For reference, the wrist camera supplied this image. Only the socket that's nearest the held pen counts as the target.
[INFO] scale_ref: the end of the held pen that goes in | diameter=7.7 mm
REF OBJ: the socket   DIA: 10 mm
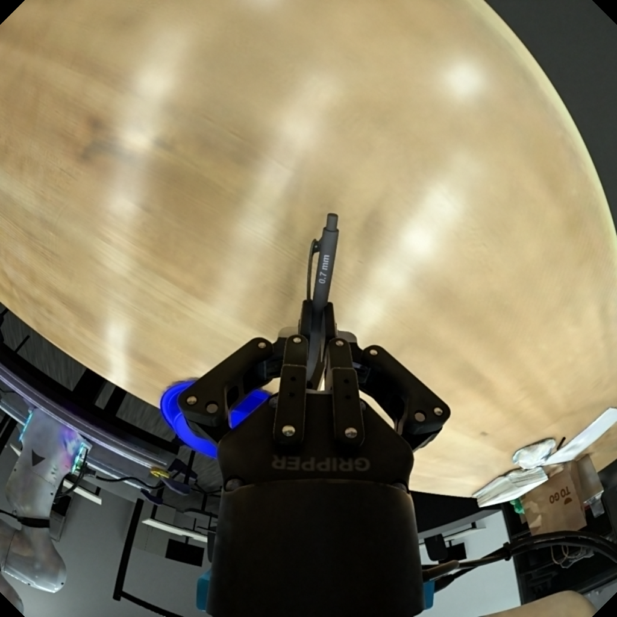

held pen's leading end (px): (307, 378)
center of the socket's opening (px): (306, 385)
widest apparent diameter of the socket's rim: 12 px
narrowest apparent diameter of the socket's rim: 9 px
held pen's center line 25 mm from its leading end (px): (310, 358)
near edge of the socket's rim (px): (306, 390)
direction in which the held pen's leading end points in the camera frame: [-0.09, 0.81, 0.58]
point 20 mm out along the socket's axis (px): (308, 369)
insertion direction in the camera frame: [-0.09, 0.80, 0.59]
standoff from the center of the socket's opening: 0.3 mm
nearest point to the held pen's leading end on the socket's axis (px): (306, 385)
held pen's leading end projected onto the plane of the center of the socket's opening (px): (307, 379)
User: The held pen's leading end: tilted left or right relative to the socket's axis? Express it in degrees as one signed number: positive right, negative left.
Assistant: 0
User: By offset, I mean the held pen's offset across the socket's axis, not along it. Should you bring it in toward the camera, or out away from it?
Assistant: In toward the camera
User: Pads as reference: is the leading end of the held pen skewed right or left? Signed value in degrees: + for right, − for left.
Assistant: -1
